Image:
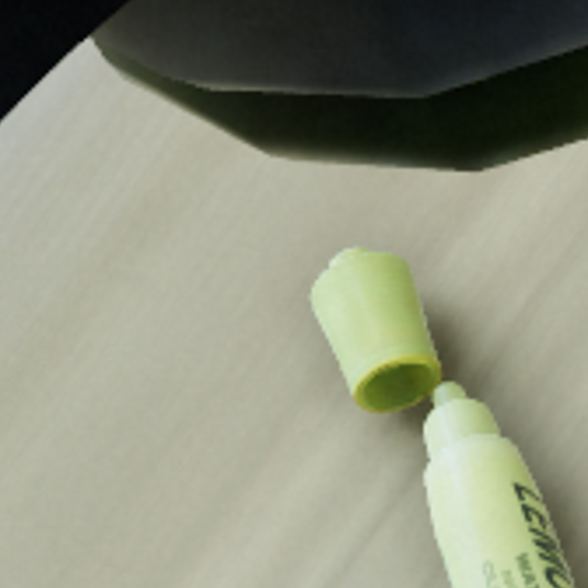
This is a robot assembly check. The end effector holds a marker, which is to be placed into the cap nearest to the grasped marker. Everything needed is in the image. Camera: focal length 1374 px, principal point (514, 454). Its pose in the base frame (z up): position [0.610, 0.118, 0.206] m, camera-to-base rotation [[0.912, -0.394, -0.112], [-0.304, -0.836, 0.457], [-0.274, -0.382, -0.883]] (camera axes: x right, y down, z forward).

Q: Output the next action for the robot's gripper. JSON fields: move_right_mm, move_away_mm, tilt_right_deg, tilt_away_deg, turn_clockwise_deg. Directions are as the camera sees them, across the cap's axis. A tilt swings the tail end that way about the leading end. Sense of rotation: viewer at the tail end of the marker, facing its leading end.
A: {"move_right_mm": -7.4, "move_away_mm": -2.5, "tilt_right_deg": 2, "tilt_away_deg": 11, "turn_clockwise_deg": 0}
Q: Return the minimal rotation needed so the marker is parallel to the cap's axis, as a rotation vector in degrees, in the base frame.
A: [11, 0, 1]
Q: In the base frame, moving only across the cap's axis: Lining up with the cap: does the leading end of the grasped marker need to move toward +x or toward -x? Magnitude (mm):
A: -x, 7 mm
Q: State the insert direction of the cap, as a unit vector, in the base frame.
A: [-0.03, 1.00, 0.00]
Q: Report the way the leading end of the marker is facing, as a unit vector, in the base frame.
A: [-0.02, 0.98, -0.19]
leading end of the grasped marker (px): (444, 384)
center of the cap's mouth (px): (398, 386)
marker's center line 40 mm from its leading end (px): (506, 568)
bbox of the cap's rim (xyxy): [362, 363, 434, 408]
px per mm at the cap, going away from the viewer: 3.1
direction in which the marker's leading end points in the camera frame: [-0.27, -0.74, 0.62]
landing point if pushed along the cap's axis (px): (442, 378)
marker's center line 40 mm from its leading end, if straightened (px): (523, 587)
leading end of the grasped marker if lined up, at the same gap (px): (401, 392)
